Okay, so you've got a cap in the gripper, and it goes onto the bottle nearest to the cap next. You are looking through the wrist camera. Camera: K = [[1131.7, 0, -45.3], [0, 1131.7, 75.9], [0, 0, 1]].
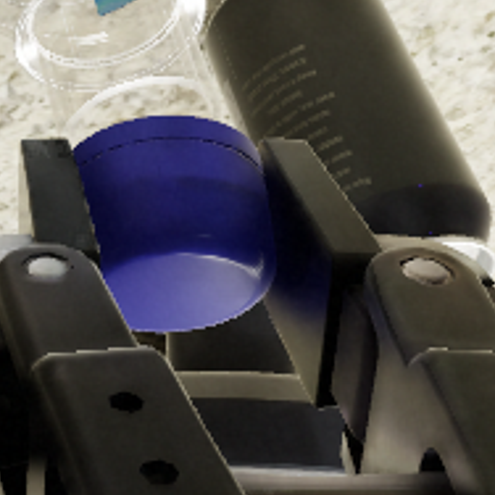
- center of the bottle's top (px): (141, 129)
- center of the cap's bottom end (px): (158, 173)
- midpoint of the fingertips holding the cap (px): (154, 196)
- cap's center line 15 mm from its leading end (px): (169, 262)
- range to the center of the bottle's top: 17.6 cm
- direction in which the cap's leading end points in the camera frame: [0.00, -0.78, 0.63]
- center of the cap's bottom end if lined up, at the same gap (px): (155, 174)
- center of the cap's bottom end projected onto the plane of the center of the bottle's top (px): (143, 128)

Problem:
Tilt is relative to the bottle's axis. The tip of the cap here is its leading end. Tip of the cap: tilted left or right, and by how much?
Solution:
Right by 8°

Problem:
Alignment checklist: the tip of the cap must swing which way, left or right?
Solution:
left
